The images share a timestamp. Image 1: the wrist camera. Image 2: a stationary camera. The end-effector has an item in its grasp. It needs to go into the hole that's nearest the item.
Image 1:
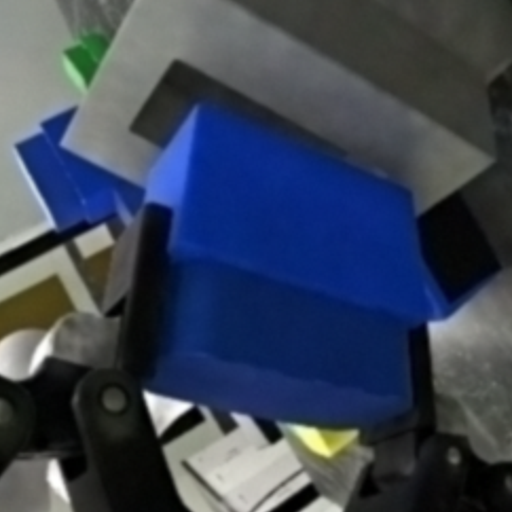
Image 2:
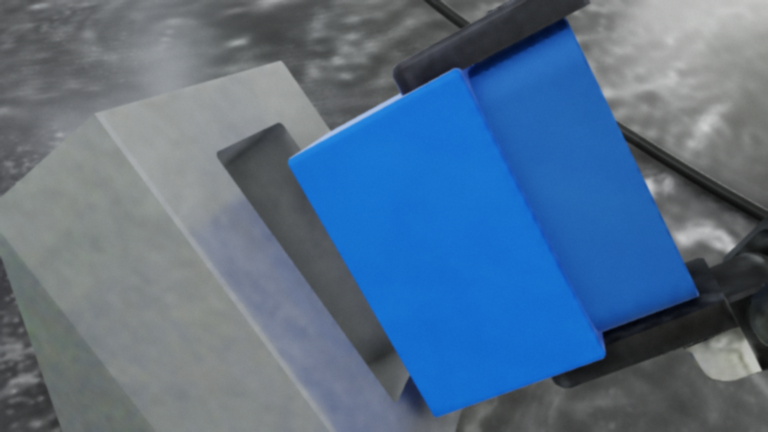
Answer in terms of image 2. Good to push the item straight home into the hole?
Not yet. Swing the item's rear end 6 degrees toward the top of the picture and 5 degrees to the near side, pivoting on its leading end. Move the item 8.1 mm toward the top of the picture and 2.9 mm to the near side. Then slide it straight in.
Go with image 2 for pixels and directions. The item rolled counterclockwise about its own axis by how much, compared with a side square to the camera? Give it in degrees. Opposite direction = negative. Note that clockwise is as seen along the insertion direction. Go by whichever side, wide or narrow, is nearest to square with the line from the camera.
14
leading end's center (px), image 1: (282, 183)
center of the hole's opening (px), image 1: (256, 152)
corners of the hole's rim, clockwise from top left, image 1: (175, 57), (389, 174), (320, 227), (127, 130)
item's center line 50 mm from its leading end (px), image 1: (278, 363)
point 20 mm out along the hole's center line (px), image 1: (242, 213)
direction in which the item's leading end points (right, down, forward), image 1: [0.05, -0.70, 0.71]
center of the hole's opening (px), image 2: (334, 253)
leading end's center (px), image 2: (380, 267)
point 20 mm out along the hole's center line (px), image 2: (403, 210)
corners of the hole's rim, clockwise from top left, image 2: (214, 153), (280, 121), (429, 332), (395, 405)
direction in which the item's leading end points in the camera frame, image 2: [-0.85, 0.41, 0.34]
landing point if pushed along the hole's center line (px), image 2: (357, 280)
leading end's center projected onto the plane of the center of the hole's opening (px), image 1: (286, 163)
